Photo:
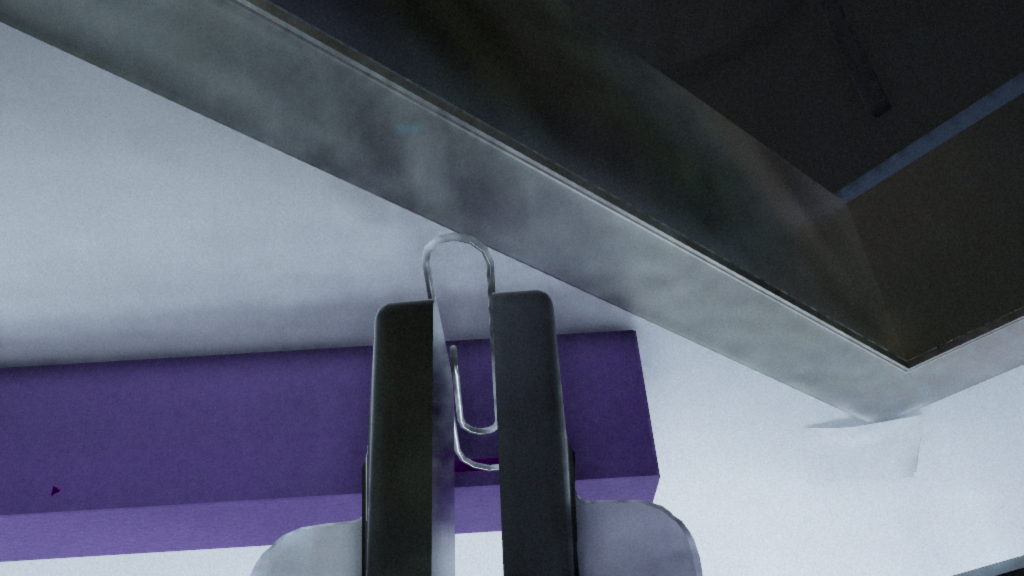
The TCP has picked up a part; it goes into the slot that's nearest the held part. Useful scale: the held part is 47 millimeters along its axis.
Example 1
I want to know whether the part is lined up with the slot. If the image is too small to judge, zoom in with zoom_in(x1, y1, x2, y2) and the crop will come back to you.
zoom_in(380, 300, 580, 500)
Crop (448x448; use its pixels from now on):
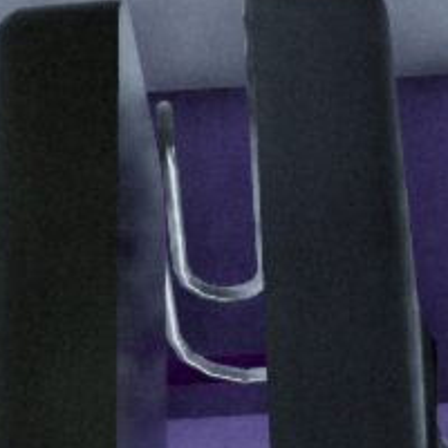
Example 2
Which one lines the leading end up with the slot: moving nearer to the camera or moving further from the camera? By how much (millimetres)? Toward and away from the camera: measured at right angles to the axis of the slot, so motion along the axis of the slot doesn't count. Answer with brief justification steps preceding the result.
Leading end at [244, 380], slot at [211, 369]
Gap along the axis ≈ 1.0 mm
Pushed straight in, it lands at [245, 386]
Its miss has a component of 21.6 px nearer to the camera
Scale that way ≈ 13.41 px/mm
Offset = 21.6 / 13.41 = 1.6 mm
=> further, 1.6 mm
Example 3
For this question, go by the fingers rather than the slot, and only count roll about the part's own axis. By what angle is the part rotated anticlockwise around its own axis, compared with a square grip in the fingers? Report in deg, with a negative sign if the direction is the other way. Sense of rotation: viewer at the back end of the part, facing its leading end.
-7
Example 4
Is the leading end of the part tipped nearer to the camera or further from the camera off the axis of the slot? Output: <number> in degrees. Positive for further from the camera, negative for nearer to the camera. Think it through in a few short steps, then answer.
If it were straight, the part would be seen about 24° from end-on
It's seen about 35° from end-on
Its back end leans 35 - 24 = 11° further from the camera, so its leading end points nearer to the camera
=> -11
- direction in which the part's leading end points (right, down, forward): [0.04, 0.73, 0.68]
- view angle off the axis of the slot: 24 deg
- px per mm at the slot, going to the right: 14.3
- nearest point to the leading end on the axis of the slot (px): [211, 363]
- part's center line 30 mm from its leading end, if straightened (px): [216, 163]
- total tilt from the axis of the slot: 11 deg
